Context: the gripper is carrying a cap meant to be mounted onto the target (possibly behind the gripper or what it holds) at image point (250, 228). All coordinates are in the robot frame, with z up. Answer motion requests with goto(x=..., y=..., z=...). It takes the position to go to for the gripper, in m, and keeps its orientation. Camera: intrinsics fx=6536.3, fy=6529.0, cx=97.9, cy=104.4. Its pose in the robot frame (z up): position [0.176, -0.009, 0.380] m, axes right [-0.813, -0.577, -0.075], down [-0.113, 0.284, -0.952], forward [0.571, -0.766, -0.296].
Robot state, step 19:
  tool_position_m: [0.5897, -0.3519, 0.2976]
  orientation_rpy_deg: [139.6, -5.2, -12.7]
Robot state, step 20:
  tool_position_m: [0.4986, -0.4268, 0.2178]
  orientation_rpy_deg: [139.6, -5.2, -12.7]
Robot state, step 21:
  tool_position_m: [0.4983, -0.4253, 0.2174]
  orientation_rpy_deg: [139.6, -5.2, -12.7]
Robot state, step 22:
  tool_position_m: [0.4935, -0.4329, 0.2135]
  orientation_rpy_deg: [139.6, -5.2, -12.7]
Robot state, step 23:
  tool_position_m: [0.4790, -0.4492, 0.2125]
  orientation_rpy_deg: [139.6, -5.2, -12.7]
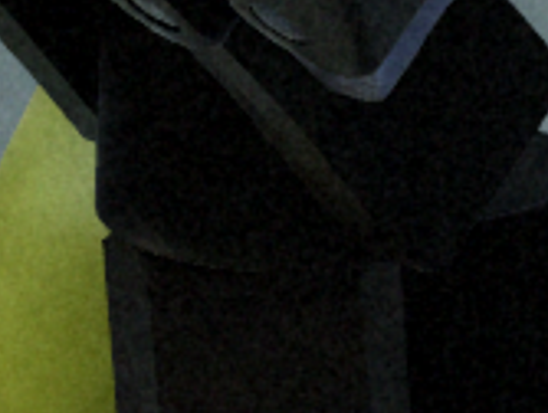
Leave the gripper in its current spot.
goto(x=0.4790, y=-0.4492, z=0.2125)

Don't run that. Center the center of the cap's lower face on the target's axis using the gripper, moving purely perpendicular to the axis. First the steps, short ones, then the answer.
Now at [0.4790, -0.4492, 0.2125]
Move by [0.0035, -0.0015, 0.0000]
x: 0.4790 + 0.0035 = 0.4825
y: -0.4492 - 0.0015 = -0.4507
z: 0.2125 + 0.0000 = 0.2125
So: goto(x=0.4825, y=-0.4507, z=0.2125)
